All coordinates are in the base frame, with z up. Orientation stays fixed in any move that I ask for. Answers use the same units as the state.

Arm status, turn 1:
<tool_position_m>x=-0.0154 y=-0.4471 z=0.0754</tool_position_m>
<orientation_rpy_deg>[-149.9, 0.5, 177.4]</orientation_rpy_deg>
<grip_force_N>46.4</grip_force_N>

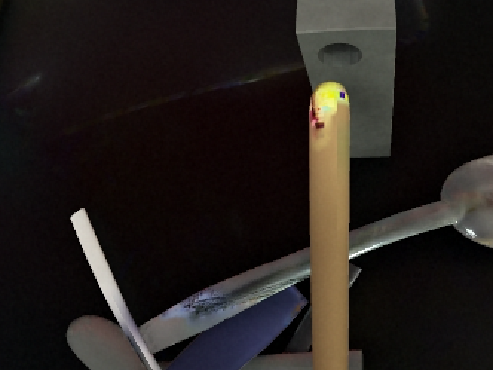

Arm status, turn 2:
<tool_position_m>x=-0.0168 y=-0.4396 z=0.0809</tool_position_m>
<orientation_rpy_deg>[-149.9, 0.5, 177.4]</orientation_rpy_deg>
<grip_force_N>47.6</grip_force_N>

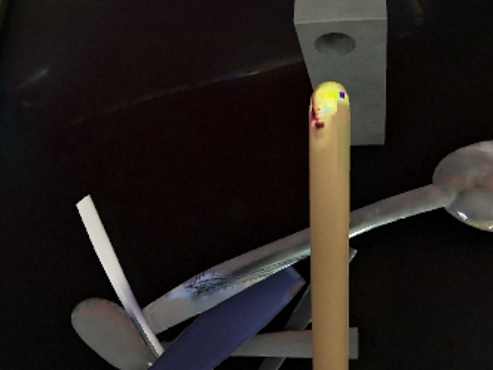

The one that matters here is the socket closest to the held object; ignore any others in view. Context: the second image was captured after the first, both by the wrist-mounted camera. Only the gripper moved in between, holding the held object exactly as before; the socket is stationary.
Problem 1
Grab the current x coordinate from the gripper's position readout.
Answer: -0.0168 m
